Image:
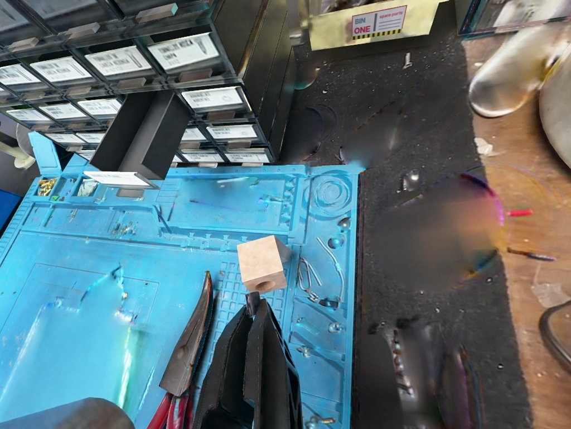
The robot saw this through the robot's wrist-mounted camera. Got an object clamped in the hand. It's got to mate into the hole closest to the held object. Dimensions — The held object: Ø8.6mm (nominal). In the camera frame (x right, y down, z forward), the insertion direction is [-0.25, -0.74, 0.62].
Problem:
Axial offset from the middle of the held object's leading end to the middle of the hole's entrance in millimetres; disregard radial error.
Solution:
3 mm

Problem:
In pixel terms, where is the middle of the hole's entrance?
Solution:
(265, 285)

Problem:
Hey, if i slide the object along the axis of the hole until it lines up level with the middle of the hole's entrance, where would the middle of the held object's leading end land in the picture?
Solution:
(251, 288)

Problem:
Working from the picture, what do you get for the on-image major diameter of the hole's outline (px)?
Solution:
21 px

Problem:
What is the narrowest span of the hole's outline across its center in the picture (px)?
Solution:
8 px

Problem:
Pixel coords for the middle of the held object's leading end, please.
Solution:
(252, 293)

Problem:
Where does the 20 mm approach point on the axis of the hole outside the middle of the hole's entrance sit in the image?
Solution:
(272, 319)

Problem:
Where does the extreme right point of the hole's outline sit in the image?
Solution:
(275, 283)

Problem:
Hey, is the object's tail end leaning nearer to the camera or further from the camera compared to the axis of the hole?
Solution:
Further

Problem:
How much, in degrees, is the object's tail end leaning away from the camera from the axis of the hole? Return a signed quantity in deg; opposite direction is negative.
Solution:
11
